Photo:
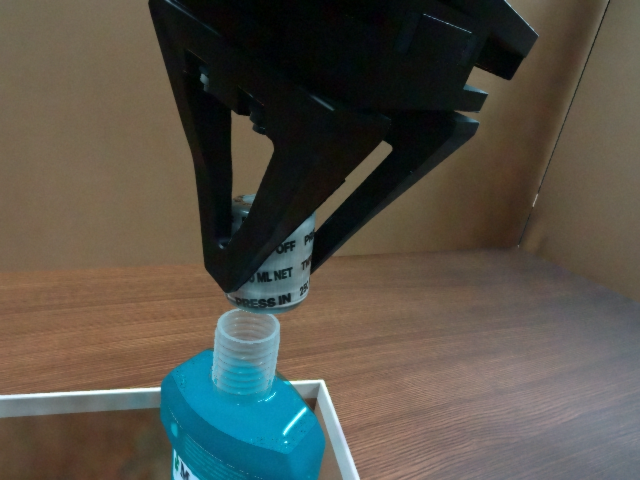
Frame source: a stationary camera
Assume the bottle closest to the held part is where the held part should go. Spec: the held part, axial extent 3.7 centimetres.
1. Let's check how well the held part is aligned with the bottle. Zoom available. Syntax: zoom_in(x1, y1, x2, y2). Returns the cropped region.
zoom_in(170, 230, 320, 380)
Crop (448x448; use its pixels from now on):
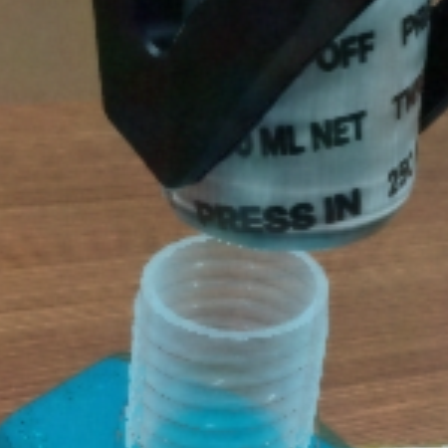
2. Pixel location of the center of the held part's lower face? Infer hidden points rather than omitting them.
(283, 194)
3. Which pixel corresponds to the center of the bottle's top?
(236, 281)
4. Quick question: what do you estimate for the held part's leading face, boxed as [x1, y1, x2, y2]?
[161, 144, 403, 256]
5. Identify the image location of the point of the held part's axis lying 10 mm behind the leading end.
(289, 123)
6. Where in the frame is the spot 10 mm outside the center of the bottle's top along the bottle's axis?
(244, 213)
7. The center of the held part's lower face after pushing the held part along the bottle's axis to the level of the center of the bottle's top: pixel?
(275, 264)
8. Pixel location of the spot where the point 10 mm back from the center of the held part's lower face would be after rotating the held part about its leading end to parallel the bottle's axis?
(292, 125)
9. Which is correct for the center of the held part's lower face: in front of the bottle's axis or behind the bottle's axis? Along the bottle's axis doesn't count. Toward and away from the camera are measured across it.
Behind
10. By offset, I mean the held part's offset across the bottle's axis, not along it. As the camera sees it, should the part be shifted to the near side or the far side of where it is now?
the near side
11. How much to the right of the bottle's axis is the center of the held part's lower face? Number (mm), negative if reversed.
+5
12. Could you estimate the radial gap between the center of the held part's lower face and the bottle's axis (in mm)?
7 mm
